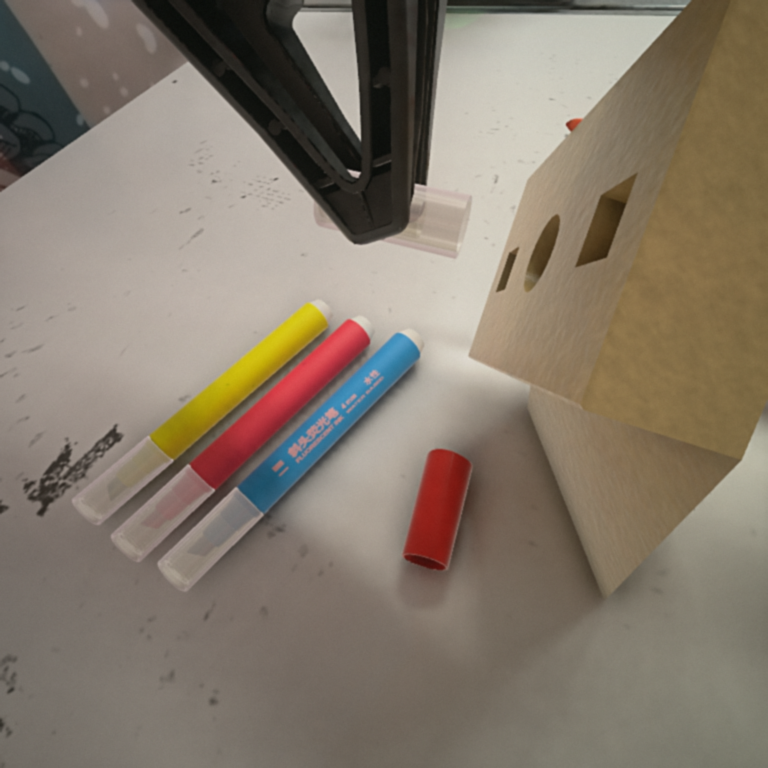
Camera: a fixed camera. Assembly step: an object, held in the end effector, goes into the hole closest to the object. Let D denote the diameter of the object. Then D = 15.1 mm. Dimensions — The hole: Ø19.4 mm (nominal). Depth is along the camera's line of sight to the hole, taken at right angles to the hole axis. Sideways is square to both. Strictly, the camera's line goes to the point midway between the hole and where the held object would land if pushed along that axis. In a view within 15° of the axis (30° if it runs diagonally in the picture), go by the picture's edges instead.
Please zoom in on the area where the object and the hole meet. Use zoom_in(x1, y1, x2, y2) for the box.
zoom_in(370, 120, 600, 350)
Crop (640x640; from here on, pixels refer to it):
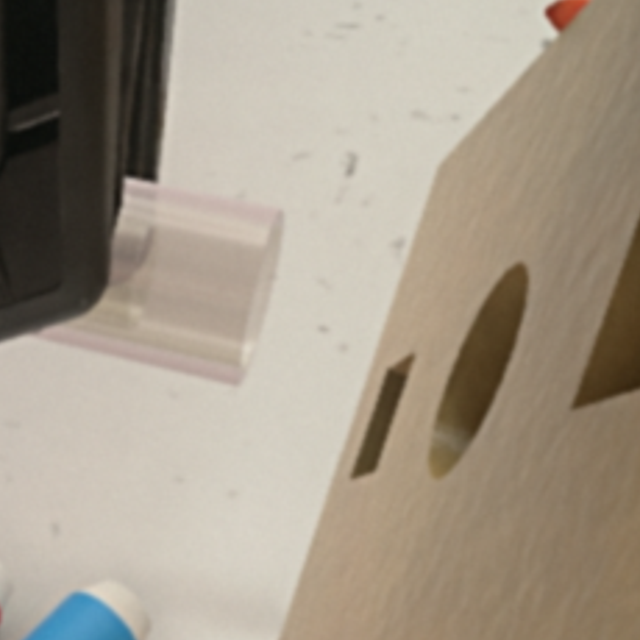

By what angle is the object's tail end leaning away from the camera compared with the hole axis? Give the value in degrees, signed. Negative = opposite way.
10

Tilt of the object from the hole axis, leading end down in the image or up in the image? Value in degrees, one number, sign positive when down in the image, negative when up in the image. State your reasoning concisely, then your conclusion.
Leading end at (261, 300)
10 mm back along its center line: (150, 276)
If it were straight, that would be at (152, 265)
The difference has a component of 10.8 px down in the image
At about 12.08 px/mm, that's 10.8 / 12.08 = 0.9 mm
Its tail end leans asin(0.9 / 10) = 5° that way, so its leading end points up in the image
So: -5

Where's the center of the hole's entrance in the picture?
(475, 373)

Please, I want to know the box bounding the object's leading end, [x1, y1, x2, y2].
[237, 209, 284, 387]

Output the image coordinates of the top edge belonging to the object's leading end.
(283, 208)

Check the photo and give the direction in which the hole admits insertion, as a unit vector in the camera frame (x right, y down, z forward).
[0.95, 0.30, 0.02]

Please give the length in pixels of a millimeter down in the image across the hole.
12.0

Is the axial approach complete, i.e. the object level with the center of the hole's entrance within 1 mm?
No

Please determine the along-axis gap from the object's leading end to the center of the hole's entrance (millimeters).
20.2

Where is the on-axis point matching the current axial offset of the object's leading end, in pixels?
(258, 304)

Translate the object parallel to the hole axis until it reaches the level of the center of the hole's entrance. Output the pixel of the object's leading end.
(481, 370)
